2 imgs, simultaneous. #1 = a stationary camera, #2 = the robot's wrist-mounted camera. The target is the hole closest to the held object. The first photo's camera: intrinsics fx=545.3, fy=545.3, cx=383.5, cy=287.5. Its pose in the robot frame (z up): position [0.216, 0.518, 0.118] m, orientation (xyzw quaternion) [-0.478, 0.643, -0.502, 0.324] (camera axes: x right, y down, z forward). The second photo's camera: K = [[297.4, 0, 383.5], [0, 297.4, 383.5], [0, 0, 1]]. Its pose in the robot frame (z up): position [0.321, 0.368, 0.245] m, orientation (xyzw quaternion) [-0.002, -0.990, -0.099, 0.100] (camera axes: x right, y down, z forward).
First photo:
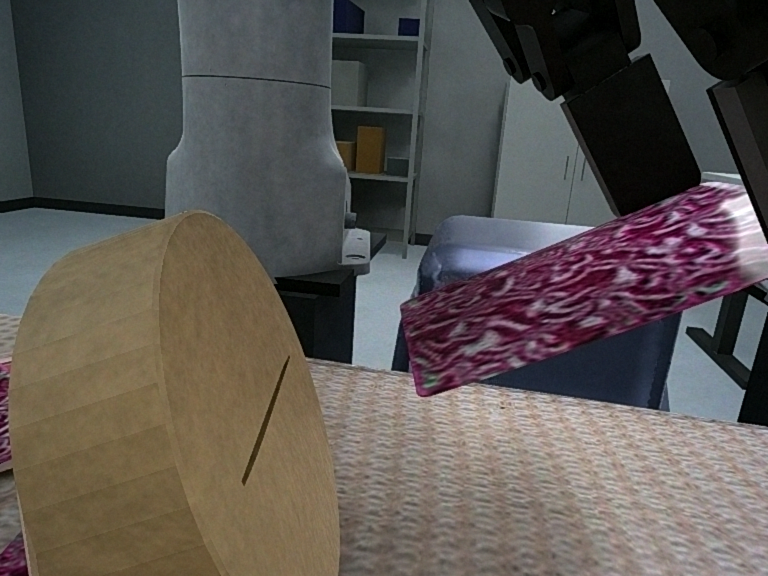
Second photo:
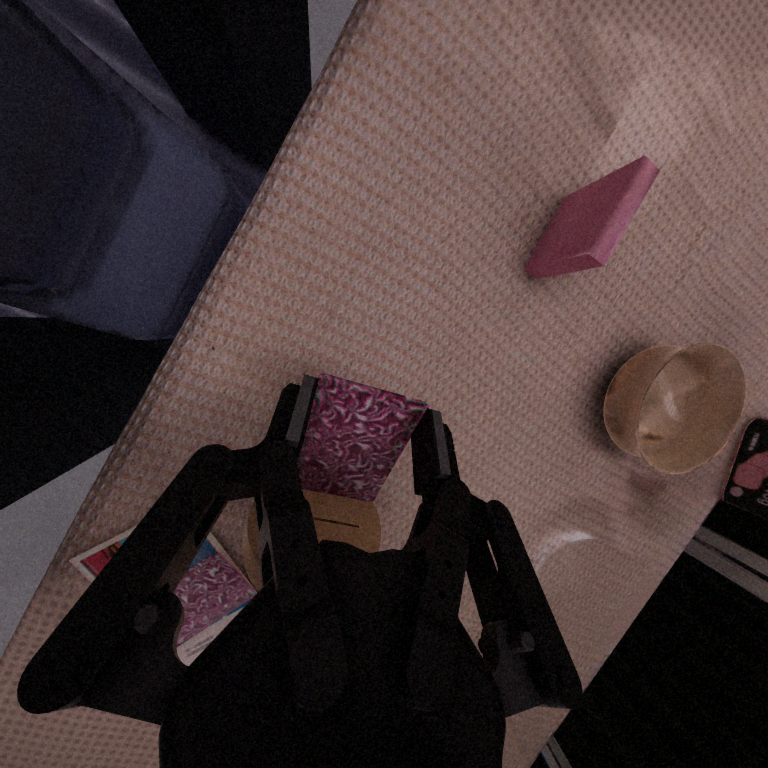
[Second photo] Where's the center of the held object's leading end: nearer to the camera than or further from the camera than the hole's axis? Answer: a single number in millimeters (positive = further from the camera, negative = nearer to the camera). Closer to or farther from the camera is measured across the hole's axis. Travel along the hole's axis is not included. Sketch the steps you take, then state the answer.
The second photo: leading end at (329, 494), hole at (319, 519)
The first photo: leading end at (406, 341), hole at (271, 405)
Let g be the gap along the axis, d the offset away from the second photo's camera, and s the offset to the right in the second photo
s ≈ -0.7 mm
In the second photo it looks 15.2 mm out along the axis: 0.57 g + 0.82 d = 15.2
In the first photo it looks 31.5 mm out along the axis: 0.95 g + 0.05 d - 0.3 s = 31.5
Solving: g = 33.2 mm, d = -4.5 mm
Answer: -4.5
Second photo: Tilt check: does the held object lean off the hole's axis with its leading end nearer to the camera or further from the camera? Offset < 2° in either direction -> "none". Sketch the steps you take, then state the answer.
If it were straight, the held object would be seen about 39° from end-on
It's seen about 36° from end-on
Its rear end leans 39 - 36 = 3° nearer to the camera, so its leading end points further from the camera
Answer: Further
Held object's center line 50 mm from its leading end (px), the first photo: (623, 259)
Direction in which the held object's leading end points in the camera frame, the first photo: [-0.93, 0.36, 0.07]
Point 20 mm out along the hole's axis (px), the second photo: (327, 501)
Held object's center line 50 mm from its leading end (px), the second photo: (354, 440)
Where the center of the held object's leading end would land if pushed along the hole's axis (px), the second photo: (316, 524)
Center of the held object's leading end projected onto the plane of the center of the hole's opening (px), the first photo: (266, 386)
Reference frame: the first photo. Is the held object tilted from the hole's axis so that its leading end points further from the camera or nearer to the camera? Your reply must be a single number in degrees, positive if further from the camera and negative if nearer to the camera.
+1
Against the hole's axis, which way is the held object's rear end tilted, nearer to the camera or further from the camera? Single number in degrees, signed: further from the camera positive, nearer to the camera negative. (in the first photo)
-1
